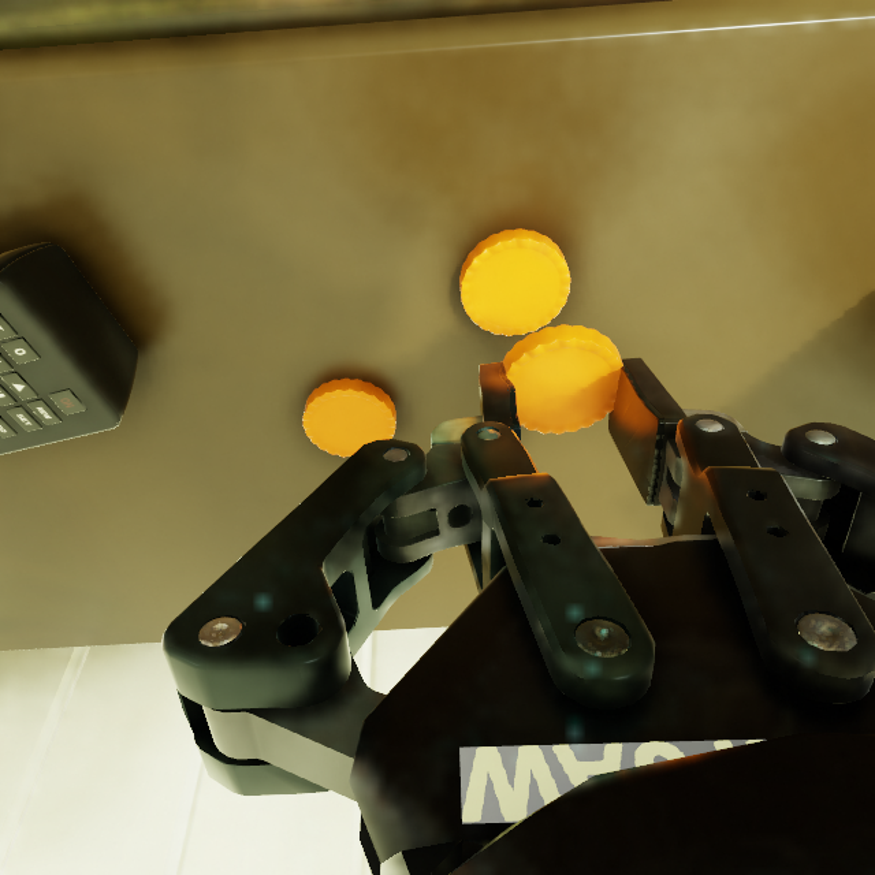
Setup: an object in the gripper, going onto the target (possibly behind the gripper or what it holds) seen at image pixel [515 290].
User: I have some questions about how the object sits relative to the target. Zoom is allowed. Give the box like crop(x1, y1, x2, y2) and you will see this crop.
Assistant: crop(350, 160, 680, 490)
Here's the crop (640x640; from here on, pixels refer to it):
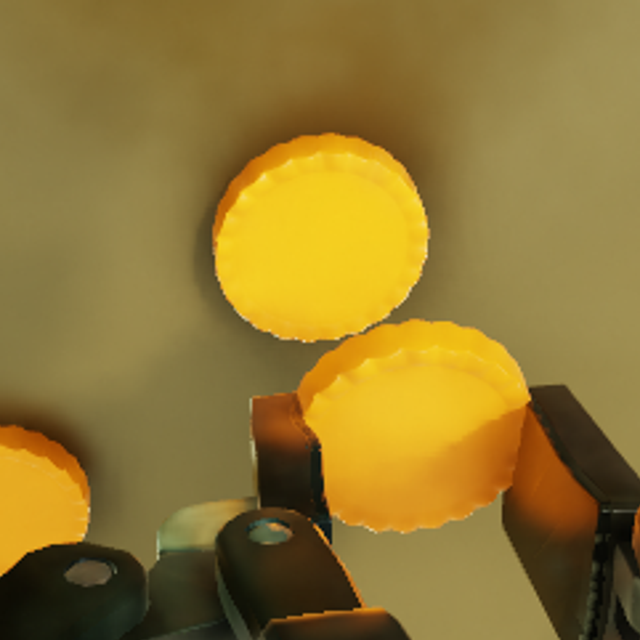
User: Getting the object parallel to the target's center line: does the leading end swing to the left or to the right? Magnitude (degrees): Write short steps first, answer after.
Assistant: Leading end at (405, 415)
10 mm back along its center line: (416, 465)
If it were straight, that would be at (418, 463)
The difference has a component of 2.5 px to the left
At about 7.87 px/mm, that's 2.5 / 7.87 = 0.3 mm
Its back end leans asin(0.3 / 10) = 2° that way, so its leading end points to the right
Answer: left, 2°
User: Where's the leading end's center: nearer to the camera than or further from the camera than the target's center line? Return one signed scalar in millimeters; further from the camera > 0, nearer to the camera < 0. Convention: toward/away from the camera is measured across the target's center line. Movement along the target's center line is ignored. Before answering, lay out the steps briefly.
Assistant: Leading end at (405, 415), target at (321, 254)
Gap along the axis ≈ 31.1 mm
Pushed straight on, it lands at (372, 291)
Its miss has a component of 49.0 px further from the camera
Scale that way ≈ 5.61 px/mm
Offset = 49.0 / 5.61 = 8.7 mm
Answer: +8.7
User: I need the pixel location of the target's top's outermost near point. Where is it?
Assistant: (296, 158)
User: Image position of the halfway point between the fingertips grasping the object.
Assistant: (403, 457)
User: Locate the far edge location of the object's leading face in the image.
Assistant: (424, 497)
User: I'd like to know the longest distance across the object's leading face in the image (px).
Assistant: 241 px
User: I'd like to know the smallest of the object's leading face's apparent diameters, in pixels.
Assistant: 178 px
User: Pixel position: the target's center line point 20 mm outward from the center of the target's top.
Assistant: (338, 329)
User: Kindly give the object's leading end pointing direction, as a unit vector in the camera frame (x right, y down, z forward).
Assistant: [0.00, -0.71, 0.70]
